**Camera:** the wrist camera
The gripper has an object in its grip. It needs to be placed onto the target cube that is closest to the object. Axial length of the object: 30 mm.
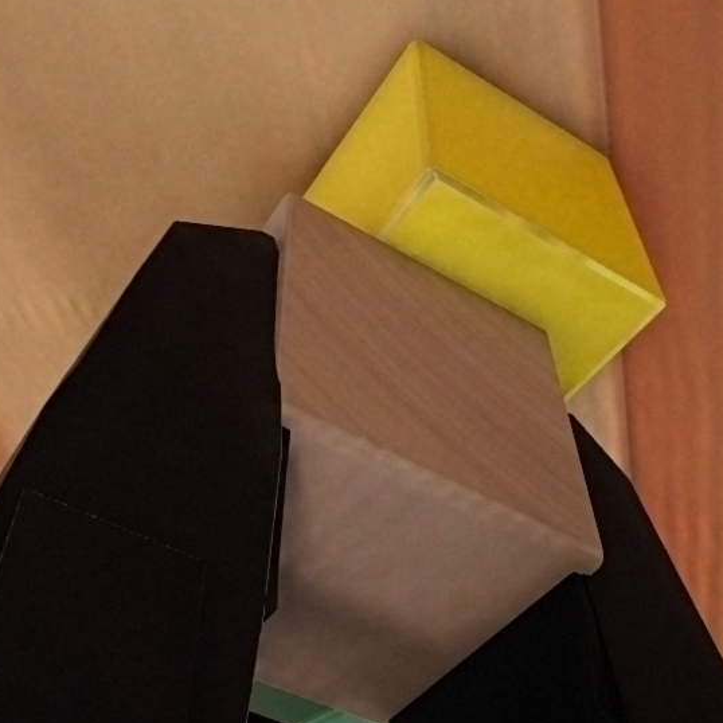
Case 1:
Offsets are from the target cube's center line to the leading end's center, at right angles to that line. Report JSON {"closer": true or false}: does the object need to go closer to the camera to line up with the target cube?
{"closer": true}

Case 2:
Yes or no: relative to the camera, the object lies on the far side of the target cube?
Yes

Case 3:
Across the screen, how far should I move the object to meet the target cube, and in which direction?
12.5 mm to the right

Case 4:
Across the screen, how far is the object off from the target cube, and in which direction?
12.5 mm to the left

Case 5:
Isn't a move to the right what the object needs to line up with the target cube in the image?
Yes
